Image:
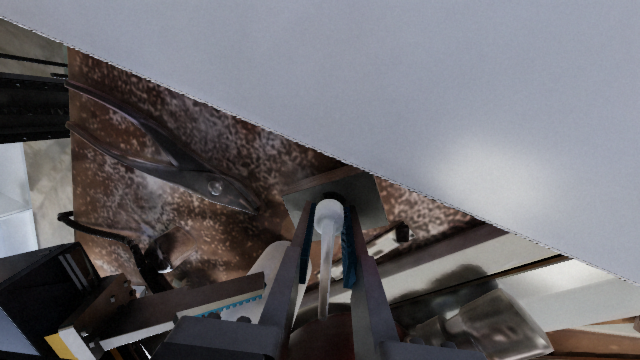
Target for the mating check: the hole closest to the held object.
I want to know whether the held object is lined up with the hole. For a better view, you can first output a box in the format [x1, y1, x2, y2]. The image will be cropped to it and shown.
[240, 160, 380, 300]
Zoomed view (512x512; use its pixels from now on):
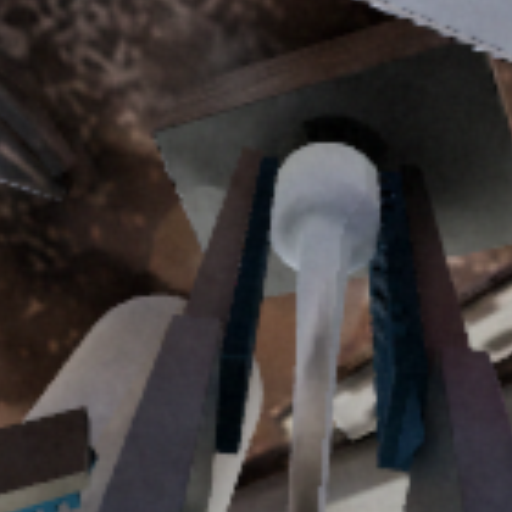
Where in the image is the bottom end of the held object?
(328, 189)
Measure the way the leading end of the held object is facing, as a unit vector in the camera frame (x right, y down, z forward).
[0.08, -0.37, 0.93]
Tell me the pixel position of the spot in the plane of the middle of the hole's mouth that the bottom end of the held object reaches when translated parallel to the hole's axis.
(333, 172)
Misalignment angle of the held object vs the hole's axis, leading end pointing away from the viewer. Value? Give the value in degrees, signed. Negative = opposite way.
-1.8
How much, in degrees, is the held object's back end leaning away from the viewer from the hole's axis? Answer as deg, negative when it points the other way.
1.8
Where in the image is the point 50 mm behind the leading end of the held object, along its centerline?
(313, 406)
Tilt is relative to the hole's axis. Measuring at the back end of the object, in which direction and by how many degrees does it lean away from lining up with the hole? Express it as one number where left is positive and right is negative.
-6.7°
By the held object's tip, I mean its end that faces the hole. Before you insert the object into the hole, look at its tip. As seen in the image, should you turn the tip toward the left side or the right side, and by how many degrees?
The right side, 6.7 degrees
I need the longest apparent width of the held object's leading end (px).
108 px
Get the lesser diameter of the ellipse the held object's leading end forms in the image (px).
93 px
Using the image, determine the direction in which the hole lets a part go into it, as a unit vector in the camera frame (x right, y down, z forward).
[0.18, -0.31, 0.93]
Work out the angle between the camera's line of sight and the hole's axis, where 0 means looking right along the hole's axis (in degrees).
26.7°
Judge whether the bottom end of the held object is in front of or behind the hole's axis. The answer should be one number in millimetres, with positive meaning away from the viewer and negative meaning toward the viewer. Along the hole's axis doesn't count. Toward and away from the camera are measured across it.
0.6
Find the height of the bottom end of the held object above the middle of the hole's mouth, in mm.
6.8 mm
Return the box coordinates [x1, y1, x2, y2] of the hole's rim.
[277, 115, 394, 222]
